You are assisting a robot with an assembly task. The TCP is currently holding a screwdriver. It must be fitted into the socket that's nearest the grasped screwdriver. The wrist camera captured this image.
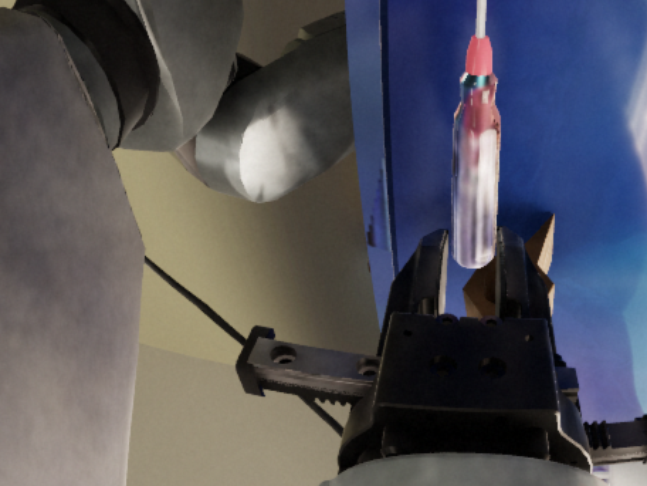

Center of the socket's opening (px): (508, 286)
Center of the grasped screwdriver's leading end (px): (472, 259)
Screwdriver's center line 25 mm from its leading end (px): (474, 207)
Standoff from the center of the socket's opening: 13.4 mm
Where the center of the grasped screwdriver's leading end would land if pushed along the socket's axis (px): (474, 278)
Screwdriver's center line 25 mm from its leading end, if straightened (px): (467, 217)
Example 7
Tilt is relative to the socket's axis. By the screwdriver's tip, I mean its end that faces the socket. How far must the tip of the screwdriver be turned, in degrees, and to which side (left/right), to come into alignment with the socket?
5 degrees, right
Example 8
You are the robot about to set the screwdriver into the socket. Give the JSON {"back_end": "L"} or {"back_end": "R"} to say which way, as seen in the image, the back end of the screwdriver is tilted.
{"back_end": "R"}
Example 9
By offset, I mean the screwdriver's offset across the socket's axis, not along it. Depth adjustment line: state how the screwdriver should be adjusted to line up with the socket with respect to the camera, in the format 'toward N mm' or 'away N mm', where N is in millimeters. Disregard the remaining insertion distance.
toward 4.8 mm
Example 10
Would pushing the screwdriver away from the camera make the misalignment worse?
Yes
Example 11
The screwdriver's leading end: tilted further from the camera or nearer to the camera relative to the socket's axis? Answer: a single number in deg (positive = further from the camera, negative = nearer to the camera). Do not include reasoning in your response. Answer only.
-12
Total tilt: 13°
